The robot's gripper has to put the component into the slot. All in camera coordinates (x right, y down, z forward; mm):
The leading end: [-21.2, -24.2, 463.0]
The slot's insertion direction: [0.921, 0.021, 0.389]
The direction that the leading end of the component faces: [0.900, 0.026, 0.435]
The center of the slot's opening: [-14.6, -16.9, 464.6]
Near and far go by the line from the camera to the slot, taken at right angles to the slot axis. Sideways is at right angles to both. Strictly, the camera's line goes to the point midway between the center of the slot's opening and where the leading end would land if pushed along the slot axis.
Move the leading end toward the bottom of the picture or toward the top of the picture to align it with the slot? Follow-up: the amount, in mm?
Down, 7.0 mm
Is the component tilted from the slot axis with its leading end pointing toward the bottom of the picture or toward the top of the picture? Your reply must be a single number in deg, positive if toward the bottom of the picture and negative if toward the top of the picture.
0
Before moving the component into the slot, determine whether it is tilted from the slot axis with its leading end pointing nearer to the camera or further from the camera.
Further
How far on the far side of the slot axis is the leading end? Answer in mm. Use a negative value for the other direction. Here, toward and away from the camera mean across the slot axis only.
1.6
